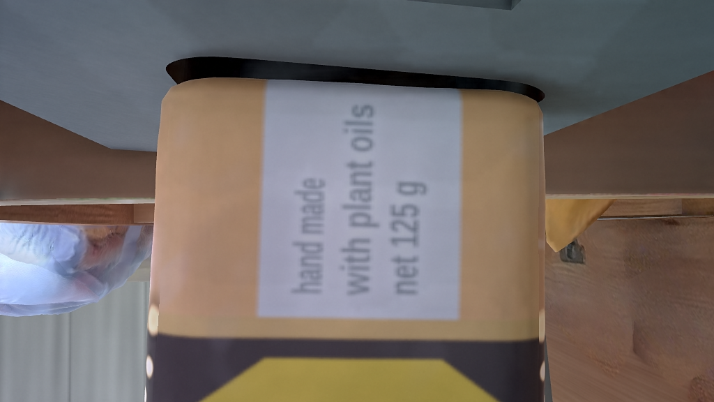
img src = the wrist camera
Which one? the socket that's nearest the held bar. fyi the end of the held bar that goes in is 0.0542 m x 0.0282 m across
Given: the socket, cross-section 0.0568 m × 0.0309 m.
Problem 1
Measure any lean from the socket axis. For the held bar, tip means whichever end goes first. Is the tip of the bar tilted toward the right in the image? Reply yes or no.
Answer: no

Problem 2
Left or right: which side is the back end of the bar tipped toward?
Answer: Right

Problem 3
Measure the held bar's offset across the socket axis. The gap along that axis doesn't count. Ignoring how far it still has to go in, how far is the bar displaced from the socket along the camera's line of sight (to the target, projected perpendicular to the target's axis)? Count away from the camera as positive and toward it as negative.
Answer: -5.5 mm

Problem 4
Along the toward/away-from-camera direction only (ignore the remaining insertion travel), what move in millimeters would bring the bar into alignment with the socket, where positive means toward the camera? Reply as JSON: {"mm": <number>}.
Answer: {"mm": -5.5}

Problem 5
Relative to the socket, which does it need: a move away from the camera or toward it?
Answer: away
